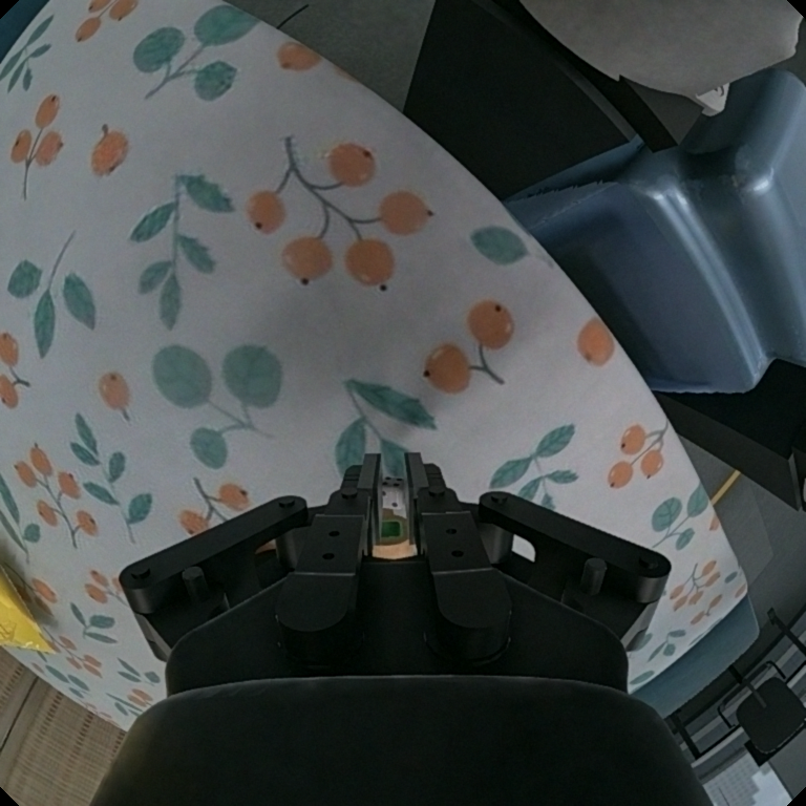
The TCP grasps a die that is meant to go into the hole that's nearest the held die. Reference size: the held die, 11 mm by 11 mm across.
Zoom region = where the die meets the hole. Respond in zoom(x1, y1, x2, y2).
zoom(350, 460, 460, 570)
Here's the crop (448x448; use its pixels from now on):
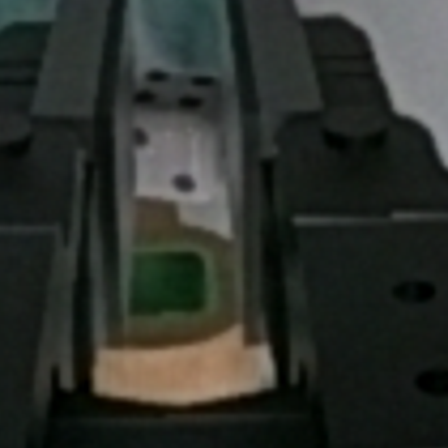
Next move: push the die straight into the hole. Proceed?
No. Turn the die 20 degrees anticlockwise, as seen from its rear end. Move the die 2.7 mm to the left and 2.2 mm away from the viewer. Then push it straight in.
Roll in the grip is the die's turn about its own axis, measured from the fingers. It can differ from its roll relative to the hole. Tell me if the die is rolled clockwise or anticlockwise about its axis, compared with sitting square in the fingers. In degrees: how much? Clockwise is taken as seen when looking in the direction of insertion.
clockwise, 16 degrees
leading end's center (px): [176, 179]
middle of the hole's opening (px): [154, 282]
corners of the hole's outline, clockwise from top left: [100, 254], [202, 249], [211, 310], [104, 316]
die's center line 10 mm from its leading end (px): [174, 96]
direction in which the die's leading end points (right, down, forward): [0.02, 0.96, 0.29]
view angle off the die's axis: 58 degrees
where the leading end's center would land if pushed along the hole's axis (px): [179, 293]
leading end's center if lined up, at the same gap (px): [151, 168]
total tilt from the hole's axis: 2 degrees
